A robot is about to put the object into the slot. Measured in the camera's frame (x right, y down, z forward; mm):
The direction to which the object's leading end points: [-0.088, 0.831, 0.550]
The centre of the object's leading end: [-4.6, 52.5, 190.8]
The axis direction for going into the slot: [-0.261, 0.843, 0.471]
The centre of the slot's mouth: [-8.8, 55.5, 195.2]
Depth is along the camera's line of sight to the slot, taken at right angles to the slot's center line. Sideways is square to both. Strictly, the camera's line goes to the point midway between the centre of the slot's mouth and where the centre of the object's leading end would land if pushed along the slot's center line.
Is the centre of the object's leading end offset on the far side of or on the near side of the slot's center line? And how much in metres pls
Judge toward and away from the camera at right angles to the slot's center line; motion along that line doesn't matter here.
0.0017 m to the near side

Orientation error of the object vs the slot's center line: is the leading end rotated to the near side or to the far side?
far side

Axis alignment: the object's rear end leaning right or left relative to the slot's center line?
left

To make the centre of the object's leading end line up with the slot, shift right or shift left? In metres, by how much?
0.0033 m left
